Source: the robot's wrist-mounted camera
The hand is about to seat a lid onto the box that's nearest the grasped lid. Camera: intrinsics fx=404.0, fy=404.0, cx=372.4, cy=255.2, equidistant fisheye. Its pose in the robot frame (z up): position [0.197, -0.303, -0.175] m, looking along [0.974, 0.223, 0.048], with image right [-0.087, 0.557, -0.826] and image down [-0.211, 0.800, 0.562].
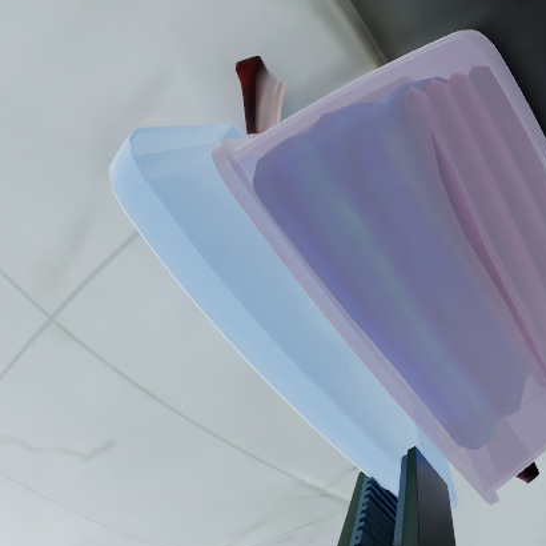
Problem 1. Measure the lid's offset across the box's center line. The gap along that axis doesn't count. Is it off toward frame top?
Yes
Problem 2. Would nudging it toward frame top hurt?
Yes
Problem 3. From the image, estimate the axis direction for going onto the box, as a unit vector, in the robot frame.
[0.00, 0.00, -1.00]
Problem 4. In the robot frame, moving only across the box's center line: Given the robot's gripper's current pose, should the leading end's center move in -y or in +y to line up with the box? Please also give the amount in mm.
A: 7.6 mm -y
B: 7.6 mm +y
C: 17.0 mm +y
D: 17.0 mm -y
C
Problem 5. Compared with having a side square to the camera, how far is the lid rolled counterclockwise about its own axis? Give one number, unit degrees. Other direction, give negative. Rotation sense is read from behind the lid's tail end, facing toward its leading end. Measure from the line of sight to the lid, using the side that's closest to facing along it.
-17.7
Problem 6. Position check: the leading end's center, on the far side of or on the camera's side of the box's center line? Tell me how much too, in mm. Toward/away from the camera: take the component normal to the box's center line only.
Hard to tell from this view: probably between 14.0 mm to the camera's side and 3.0 mm to the far side. A closer look or another angle would help.
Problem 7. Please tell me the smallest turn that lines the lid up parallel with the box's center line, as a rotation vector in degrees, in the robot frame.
[1, -6, 0]
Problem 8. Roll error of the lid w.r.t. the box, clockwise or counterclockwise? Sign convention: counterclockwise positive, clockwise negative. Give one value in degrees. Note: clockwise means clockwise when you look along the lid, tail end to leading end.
+1.5
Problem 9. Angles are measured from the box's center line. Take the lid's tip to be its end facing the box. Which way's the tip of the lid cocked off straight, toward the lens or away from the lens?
Toward
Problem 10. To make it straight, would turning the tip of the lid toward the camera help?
No
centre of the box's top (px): (368, 317)
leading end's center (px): (329, 298)
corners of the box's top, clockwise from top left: (195, 145), (260, 142), (432, 378), (499, 515)
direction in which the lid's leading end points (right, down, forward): [0.82, -0.56, -0.15]
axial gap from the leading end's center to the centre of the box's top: 9.3 mm
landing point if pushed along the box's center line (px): (346, 286)
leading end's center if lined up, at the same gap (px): (351, 329)
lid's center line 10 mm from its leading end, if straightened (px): (311, 310)
